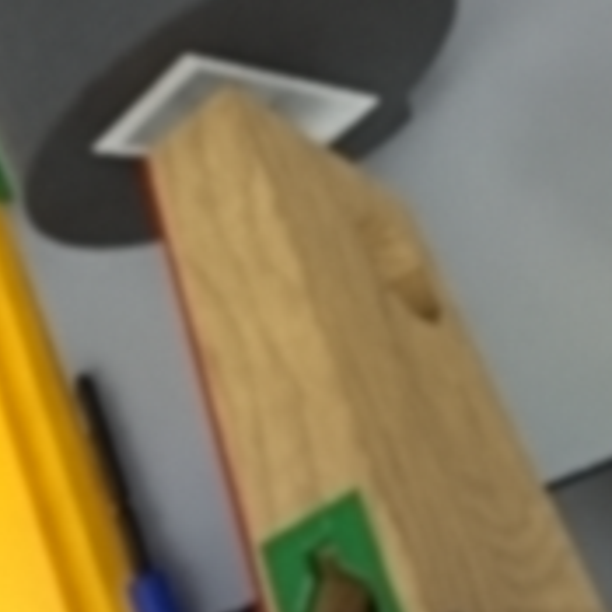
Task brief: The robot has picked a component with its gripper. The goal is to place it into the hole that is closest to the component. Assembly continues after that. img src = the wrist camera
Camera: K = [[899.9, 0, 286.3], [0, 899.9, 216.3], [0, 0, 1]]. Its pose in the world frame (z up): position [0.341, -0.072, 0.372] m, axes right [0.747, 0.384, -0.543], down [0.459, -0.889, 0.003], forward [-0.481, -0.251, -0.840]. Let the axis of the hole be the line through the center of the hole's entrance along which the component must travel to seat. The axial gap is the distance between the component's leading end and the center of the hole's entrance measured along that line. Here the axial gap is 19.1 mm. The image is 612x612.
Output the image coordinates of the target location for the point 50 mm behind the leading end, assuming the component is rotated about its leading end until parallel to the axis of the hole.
(396, 370)

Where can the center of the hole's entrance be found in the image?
(253, 121)

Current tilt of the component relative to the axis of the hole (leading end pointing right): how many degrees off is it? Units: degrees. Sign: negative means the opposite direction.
7.3

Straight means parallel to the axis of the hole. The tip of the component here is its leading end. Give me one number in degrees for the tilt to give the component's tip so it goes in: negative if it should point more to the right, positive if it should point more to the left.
+7.3°

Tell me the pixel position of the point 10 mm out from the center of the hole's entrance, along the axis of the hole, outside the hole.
(272, 154)

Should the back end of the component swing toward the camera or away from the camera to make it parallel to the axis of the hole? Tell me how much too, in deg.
away, 18.7°

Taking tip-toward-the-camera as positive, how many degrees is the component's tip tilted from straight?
-18.7 degrees

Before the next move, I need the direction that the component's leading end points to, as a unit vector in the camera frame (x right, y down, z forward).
[-0.28, -0.76, 0.59]

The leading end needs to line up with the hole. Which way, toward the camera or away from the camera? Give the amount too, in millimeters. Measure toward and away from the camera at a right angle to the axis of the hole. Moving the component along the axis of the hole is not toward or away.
away, 3.6 mm

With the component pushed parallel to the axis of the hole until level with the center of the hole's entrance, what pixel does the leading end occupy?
(248, 117)

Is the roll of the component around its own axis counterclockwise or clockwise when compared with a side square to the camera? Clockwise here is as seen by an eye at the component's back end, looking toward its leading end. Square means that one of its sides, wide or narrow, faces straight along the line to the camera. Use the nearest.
counterclockwise

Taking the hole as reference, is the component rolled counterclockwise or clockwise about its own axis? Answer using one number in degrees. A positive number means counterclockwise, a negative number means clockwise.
-5.8

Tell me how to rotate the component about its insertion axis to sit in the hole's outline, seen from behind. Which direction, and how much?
Counterclockwise, 5.8 degrees

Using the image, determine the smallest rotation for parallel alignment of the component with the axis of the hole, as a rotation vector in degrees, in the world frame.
[9, 18, -2]

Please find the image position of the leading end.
(286, 182)

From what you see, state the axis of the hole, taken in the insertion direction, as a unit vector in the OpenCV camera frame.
[-0.48, -0.83, 0.30]

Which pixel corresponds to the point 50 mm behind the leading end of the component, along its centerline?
(357, 365)

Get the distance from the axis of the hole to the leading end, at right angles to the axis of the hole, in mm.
3.6 mm
